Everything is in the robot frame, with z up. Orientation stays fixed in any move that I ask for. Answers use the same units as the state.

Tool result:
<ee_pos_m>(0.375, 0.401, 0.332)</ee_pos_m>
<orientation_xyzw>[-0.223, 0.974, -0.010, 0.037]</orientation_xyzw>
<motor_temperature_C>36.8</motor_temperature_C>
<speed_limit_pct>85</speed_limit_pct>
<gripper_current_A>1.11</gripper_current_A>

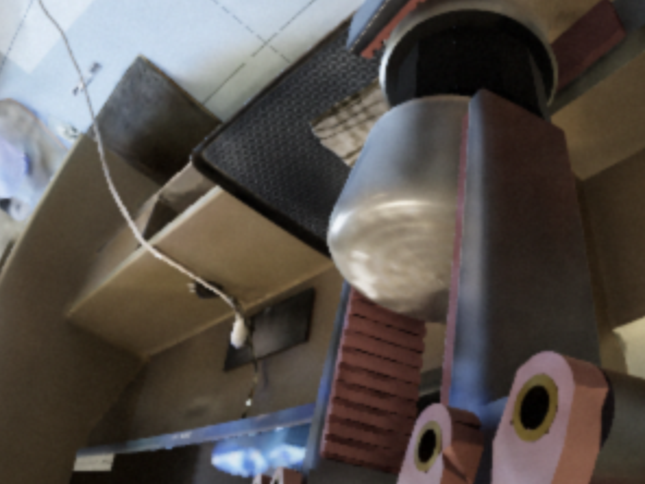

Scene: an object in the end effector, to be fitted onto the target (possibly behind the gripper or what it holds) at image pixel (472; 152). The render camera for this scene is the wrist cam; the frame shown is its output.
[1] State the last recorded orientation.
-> [-0.223, 0.974, -0.010, 0.037]
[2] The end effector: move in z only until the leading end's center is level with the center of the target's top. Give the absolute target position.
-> (0.375, 0.401, 0.326)
